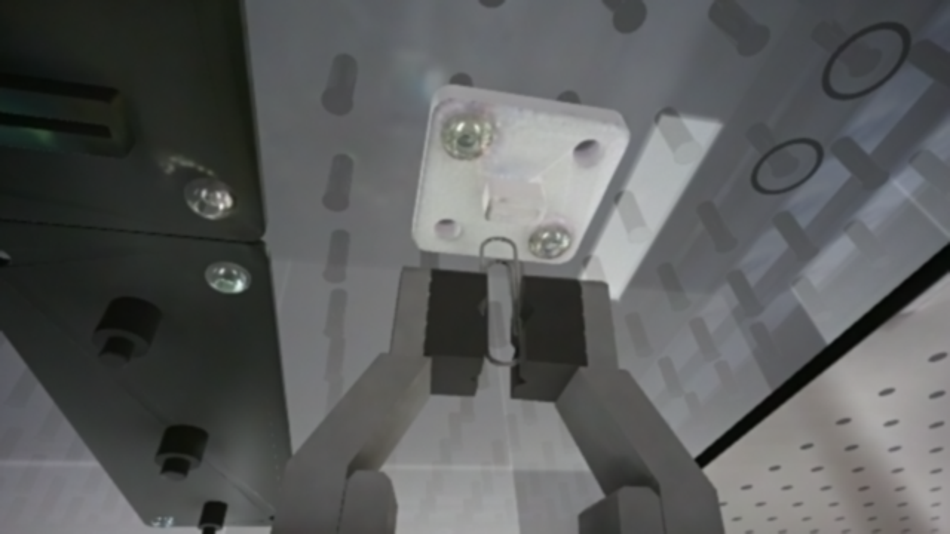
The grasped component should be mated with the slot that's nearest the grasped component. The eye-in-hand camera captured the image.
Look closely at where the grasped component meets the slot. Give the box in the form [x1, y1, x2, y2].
[410, 180, 640, 410]
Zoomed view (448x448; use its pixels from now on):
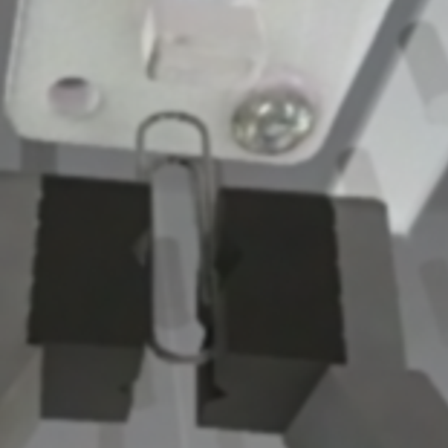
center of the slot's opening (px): (207,63)
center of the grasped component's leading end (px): (172,112)
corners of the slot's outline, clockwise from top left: (165,49), (253,60), (247,76), (160,66)
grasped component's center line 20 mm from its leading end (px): (176,241)
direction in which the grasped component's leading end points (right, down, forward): [0.02, -0.64, 0.77]
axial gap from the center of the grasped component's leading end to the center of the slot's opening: 3 mm
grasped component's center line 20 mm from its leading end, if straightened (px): (193,258)
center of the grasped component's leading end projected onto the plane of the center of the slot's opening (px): (169,96)
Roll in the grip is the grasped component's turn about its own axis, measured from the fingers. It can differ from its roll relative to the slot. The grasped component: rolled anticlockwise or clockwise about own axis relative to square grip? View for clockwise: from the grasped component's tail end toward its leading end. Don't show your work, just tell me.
anticlockwise
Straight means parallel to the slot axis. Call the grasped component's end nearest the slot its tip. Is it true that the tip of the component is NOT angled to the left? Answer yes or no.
yes
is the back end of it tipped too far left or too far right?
left
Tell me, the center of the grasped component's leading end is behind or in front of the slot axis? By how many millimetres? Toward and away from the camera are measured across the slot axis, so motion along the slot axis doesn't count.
4 mm behind
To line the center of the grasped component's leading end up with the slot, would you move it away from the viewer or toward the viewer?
toward
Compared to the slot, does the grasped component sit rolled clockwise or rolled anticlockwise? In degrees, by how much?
12° anticlockwise
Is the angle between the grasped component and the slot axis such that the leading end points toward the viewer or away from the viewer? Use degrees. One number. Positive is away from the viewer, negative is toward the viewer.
8
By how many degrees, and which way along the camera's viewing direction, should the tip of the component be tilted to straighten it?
8° toward the camera
